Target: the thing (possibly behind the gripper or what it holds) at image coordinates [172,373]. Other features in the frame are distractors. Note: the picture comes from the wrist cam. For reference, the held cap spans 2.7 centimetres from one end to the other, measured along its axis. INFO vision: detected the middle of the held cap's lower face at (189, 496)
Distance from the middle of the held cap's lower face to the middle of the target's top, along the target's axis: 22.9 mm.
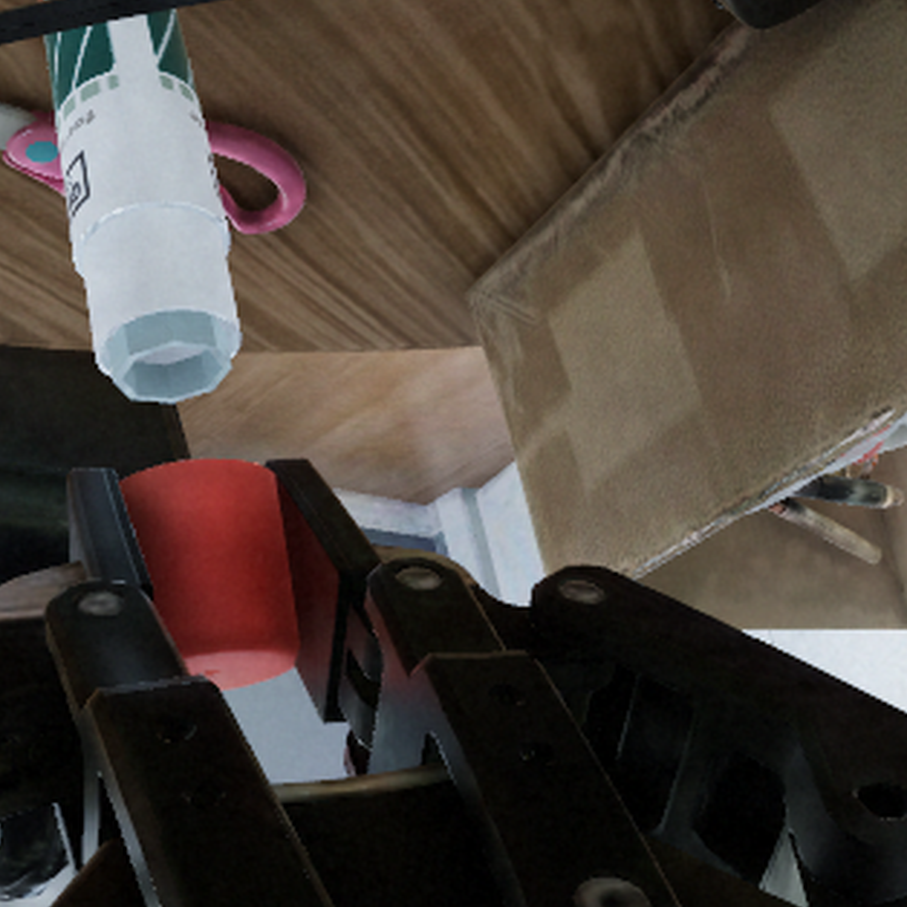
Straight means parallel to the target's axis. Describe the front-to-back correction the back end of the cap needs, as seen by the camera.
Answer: Leaning toward the camera
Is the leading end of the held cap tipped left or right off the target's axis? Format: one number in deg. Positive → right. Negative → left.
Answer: 0.3
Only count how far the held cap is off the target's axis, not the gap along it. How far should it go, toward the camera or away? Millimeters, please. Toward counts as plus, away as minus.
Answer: -3.9 mm
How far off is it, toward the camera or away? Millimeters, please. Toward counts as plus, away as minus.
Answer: +3.9 mm
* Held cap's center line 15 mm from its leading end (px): (202, 594)
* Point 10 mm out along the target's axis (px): (180, 429)
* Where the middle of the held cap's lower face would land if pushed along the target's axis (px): (169, 361)
